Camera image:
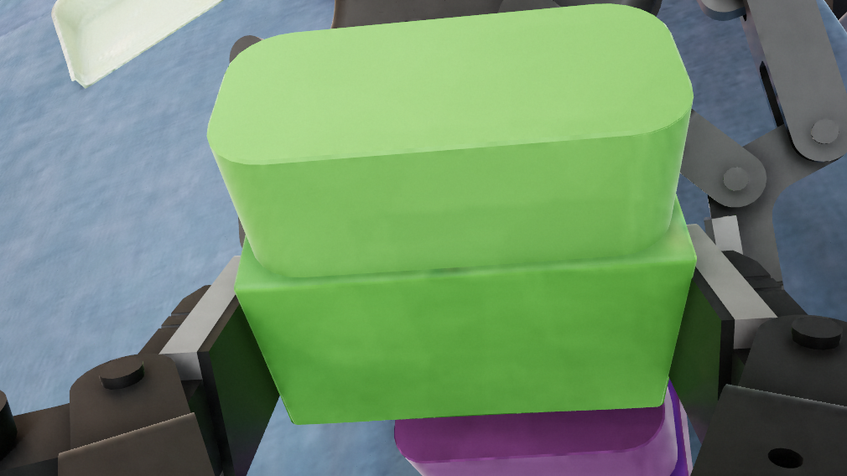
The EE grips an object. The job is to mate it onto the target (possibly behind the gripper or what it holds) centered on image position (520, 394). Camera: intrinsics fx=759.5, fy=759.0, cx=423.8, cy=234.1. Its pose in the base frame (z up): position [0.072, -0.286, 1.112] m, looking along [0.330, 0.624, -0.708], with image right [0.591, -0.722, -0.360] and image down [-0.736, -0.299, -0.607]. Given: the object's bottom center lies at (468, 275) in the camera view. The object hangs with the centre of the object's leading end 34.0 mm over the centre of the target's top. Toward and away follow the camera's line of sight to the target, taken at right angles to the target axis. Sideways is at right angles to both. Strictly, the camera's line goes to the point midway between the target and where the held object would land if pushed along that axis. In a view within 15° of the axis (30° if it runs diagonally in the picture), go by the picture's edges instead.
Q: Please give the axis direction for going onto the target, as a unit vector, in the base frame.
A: [0.00, 0.00, -1.00]
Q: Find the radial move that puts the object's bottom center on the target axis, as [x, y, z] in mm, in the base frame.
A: [-6.9, -6.4, 0.0]
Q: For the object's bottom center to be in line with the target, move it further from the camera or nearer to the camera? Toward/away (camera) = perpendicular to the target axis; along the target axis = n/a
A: nearer
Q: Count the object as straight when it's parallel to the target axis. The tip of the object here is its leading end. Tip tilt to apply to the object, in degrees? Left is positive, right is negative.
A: -15°
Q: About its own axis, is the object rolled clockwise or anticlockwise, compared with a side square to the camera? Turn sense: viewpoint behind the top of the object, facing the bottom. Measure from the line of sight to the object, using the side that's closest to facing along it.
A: clockwise
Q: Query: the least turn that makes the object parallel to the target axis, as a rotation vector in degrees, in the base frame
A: [-10, -12, 0]
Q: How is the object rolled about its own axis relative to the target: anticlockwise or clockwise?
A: anticlockwise
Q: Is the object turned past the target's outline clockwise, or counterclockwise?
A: counterclockwise
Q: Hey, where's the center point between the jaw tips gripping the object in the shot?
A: (464, 294)
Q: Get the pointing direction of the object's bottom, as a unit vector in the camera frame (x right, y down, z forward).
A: [0.11, 0.68, 0.72]
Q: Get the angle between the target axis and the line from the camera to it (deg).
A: 31°
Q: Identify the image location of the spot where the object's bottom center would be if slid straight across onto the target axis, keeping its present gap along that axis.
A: (472, 313)
